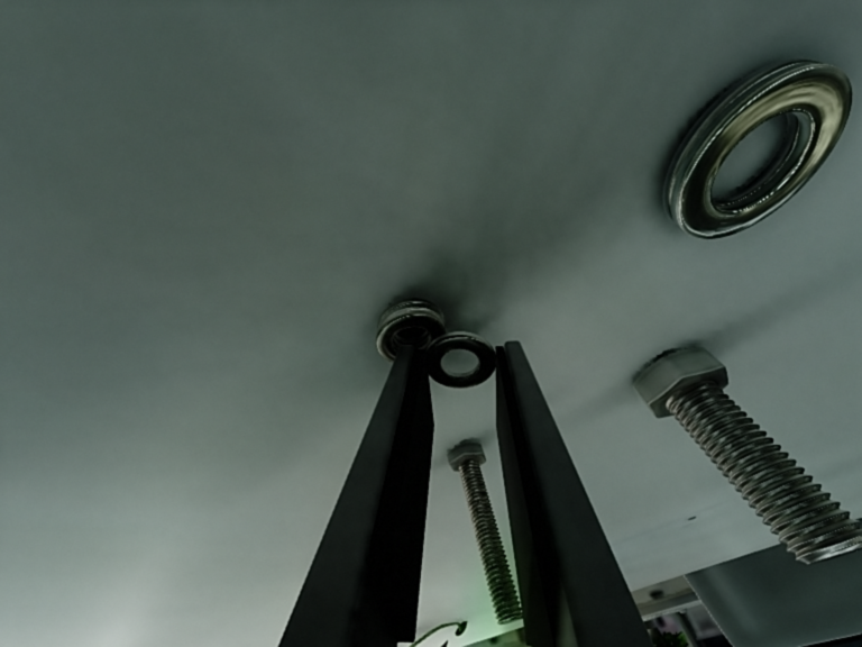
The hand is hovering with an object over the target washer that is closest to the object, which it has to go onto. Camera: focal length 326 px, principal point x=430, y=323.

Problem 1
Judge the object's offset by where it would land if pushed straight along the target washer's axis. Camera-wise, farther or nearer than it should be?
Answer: Farther

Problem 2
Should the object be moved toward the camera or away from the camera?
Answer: toward the camera

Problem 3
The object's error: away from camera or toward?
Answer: Away from the camera.

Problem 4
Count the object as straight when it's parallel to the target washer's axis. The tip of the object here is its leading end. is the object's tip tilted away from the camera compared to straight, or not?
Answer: yes

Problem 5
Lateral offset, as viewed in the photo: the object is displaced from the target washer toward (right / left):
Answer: Right

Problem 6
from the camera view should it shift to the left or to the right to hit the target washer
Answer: to the left

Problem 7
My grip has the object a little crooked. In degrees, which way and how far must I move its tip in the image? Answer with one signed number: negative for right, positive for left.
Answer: 12°

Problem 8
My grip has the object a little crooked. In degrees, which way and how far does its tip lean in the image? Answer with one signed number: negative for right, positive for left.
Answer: -12°
